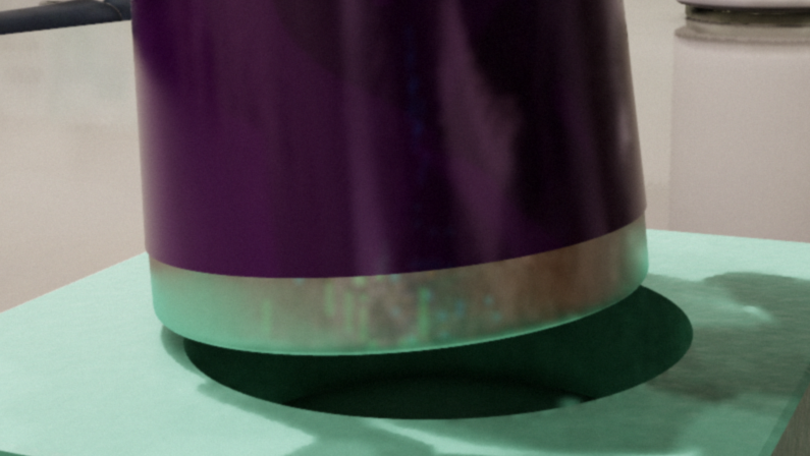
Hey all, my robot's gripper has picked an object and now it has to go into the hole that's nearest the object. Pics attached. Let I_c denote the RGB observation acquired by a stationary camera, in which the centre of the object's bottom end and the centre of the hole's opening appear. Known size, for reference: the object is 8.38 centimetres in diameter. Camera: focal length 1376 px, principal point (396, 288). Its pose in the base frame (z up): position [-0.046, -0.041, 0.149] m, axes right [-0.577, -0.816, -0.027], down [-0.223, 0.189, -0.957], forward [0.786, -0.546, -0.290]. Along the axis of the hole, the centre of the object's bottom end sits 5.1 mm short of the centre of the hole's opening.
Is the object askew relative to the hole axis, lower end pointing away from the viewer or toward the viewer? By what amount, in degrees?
3° toward

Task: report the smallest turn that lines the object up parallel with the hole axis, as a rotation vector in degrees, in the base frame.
[1, -5, 0]

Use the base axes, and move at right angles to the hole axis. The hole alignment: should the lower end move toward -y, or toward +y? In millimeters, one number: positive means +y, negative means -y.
-1.7

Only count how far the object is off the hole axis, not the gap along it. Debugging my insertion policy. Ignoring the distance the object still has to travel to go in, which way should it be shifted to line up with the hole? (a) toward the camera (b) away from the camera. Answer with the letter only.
a

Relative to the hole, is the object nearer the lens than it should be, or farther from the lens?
Farther

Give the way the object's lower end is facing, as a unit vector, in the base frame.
[-0.08, -0.01, -1.00]

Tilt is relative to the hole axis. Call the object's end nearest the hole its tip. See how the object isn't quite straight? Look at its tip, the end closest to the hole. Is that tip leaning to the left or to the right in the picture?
Right

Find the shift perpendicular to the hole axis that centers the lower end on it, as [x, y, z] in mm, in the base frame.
[-7.8, -1.7, 0.0]
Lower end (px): (400, 286)
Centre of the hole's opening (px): (436, 323)
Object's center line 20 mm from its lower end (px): (391, 171)
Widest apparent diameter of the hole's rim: 509 px
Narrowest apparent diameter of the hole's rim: 162 px
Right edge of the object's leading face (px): (645, 267)
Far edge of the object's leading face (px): (403, 237)
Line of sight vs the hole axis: 72°
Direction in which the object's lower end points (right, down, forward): [0.08, 0.97, 0.23]
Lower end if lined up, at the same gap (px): (436, 295)
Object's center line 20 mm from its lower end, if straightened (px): (397, 171)
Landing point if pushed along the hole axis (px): (401, 314)
